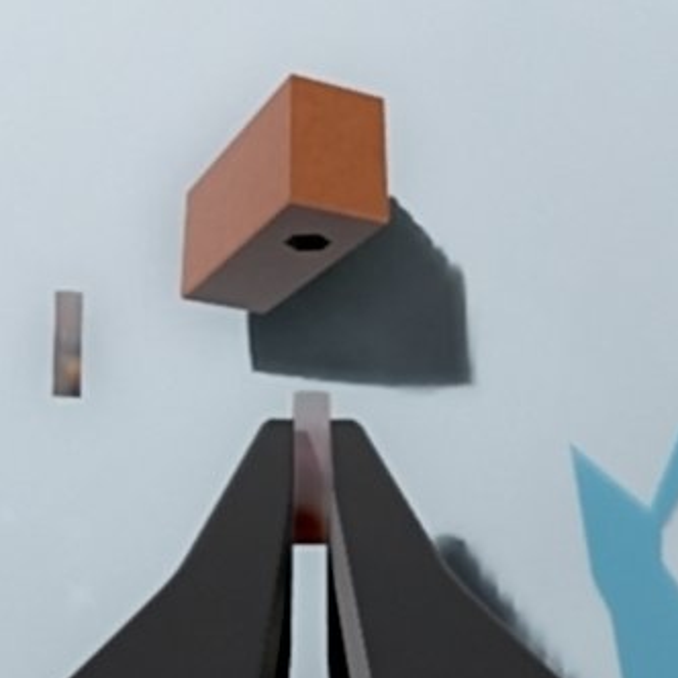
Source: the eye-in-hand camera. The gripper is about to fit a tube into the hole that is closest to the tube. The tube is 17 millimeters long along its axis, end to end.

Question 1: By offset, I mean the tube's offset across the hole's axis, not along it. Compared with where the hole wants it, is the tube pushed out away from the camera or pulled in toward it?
Pushed out
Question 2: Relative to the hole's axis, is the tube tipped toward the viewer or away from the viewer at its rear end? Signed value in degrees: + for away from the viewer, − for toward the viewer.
6
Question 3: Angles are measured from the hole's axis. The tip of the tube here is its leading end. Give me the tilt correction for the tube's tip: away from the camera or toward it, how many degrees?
Away from the camera, 6°
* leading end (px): [311, 393]
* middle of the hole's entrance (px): [307, 242]
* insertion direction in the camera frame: [0.01, -0.87, 0.50]
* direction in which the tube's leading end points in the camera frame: [0.01, -0.92, 0.40]
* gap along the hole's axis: 17.3 mm
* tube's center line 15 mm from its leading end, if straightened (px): [310, 527]
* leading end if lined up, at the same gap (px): [306, 388]
